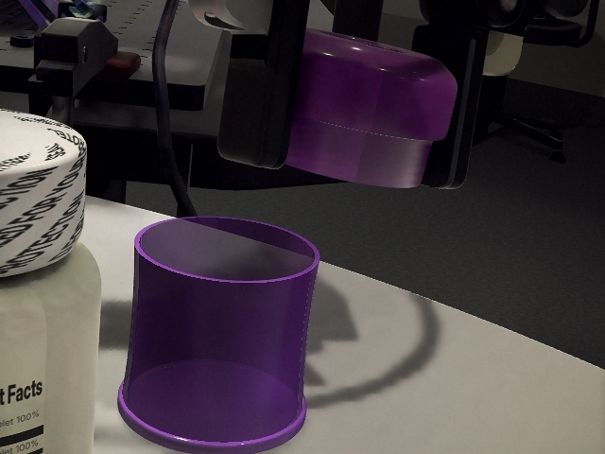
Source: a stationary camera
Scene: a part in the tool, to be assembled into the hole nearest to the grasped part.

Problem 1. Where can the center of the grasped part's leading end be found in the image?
[337, 163]
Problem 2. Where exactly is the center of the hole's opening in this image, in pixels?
[227, 246]
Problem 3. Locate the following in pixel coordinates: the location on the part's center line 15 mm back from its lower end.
[351, 99]
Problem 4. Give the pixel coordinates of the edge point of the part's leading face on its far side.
[334, 148]
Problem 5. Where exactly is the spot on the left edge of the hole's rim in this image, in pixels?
[140, 237]
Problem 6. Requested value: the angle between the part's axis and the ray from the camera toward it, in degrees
80
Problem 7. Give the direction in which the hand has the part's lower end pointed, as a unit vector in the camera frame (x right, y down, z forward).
[-0.22, 0.95, 0.23]
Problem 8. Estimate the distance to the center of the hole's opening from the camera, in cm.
23.8 cm
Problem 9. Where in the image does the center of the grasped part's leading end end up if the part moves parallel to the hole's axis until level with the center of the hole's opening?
[325, 250]
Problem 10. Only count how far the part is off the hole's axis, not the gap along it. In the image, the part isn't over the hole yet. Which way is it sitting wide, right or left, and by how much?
Right, 23.1 mm
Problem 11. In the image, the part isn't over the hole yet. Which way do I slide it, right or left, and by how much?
Left, 23.1 mm
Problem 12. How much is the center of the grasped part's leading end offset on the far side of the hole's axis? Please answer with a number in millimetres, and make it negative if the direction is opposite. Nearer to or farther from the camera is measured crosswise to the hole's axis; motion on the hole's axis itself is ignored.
+4.9
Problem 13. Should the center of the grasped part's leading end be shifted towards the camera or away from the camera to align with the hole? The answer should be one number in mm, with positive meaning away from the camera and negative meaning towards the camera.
-4.9
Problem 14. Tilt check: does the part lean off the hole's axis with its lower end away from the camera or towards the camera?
towards
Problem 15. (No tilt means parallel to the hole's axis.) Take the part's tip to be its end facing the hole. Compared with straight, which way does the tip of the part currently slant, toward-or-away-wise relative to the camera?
Toward the camera
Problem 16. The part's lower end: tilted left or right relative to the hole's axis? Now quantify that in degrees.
6° left
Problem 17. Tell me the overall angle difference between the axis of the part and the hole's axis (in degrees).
8
